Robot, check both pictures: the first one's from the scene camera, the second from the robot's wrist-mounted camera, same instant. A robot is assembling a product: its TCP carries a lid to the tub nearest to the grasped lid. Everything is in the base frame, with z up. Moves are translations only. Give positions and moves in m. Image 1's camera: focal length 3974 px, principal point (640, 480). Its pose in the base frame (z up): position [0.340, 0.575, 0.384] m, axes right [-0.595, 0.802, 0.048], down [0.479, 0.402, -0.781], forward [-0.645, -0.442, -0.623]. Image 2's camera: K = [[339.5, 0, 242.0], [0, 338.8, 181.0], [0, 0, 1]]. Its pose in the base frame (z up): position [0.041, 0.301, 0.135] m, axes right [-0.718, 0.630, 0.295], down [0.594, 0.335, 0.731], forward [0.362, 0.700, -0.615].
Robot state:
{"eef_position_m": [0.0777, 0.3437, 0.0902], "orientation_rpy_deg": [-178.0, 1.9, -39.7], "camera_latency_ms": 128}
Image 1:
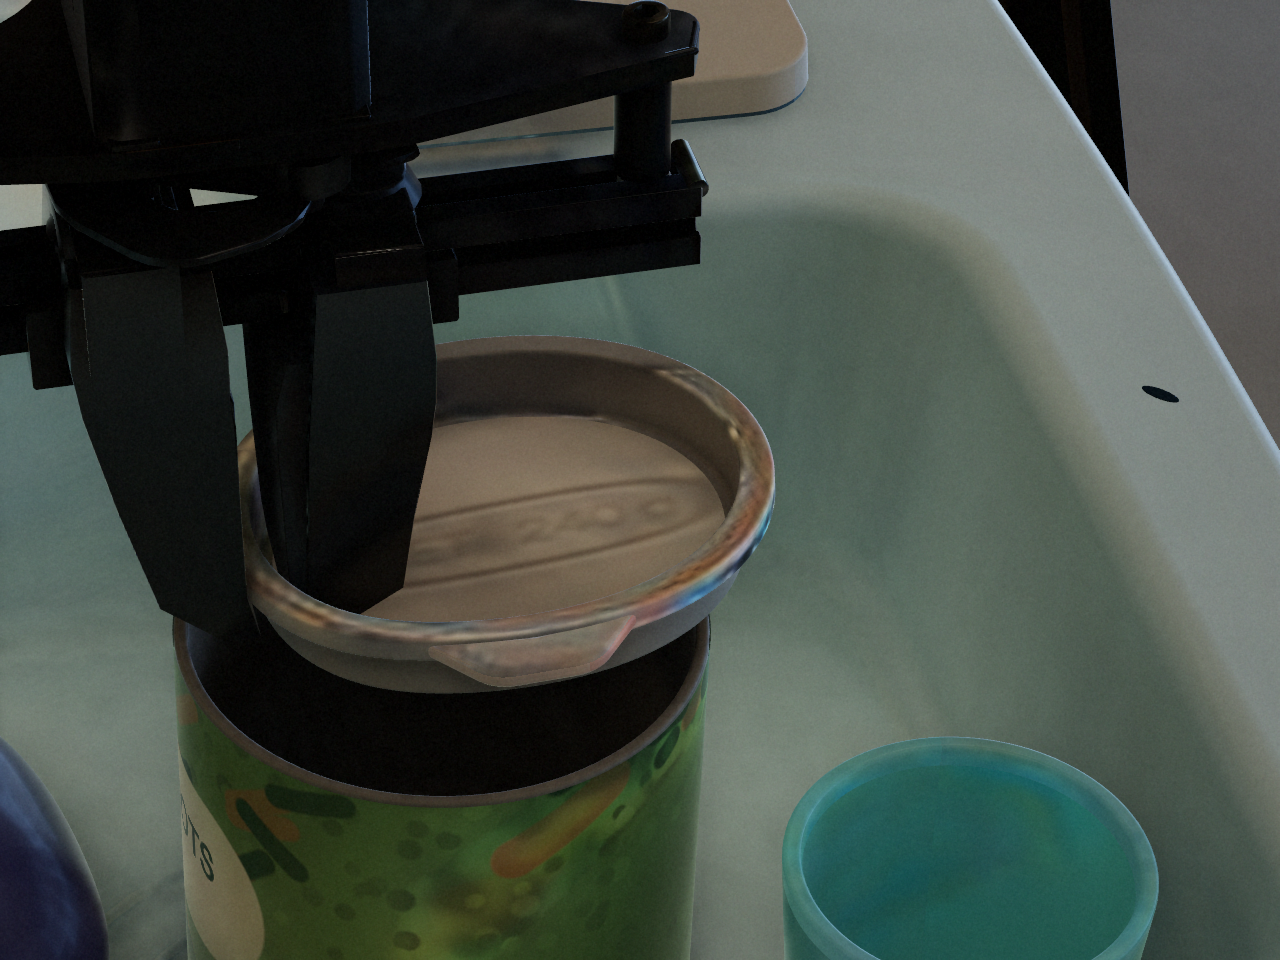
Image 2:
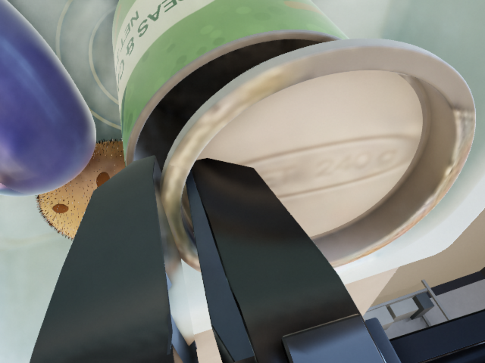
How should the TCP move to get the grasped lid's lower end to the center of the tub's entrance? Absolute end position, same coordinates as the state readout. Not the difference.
[0.0844, 0.3407, 0.0825]

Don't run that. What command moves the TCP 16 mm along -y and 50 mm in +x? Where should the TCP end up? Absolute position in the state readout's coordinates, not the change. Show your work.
Now at [0.0777, 0.3437, 0.0902]
Move by [0.0500, -0.0160, 0.0000]
x: 0.0777 + 0.0500 = 0.1277
y: 0.3437 - 0.0160 = 0.3277
z: 0.0902 + 0.0000 = 0.0902
Answer: [0.1277, 0.3277, 0.0902]

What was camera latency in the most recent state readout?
128 ms
